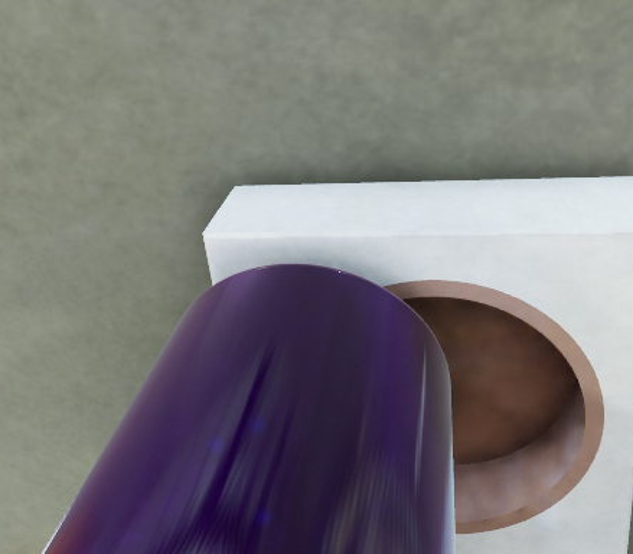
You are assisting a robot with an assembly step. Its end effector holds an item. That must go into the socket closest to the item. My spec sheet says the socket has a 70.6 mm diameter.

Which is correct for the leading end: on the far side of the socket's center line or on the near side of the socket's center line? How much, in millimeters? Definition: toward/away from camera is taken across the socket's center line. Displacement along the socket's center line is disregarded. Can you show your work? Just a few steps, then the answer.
Leading end at (310, 374), socket at (439, 418)
Gap along the axis ≈ 3.4 mm
Pushed straight in, it lands at (313, 366)
Its miss has a component of 25.6 px to the near side
Scale that way ≈ 3.21 px/mm
Offset = 25.6 / 3.21 = 8.0 mm
=> Near side, 8.0 mm

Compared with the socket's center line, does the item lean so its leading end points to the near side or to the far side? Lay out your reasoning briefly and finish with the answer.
Leading end at (310, 374)
30 mm back along its center line: (287, 466)
If it were straight, that would be at (283, 457)
The difference has a component of 8.1 px to the far side
At about 3.51 px/mm, that's 8.1 / 3.51 = 2.3 mm
Its tail end leans asin(2.3 / 30) = 4° that way, so its leading end points to the near side
=> Near side

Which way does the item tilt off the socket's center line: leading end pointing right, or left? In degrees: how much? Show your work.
Leading end at (310, 374)
30 mm back along its center line: (287, 466)
If it were straight, that would be at (283, 457)
The difference has a component of 4.7 px right
At about 4.69 px/mm, that's 4.7 / 4.69 = 1.0 mm
Its tail end leans asin(1.0 / 30) = 2° that way, so its leading end points left
=> Left, 2 deg

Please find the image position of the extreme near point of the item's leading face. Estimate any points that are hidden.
(326, 262)

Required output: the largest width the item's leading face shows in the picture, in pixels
272 px

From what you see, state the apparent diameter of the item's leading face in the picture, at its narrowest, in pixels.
205 px

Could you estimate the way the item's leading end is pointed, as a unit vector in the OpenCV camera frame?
[0.12, -0.56, 0.82]

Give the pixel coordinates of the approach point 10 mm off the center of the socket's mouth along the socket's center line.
(436, 445)
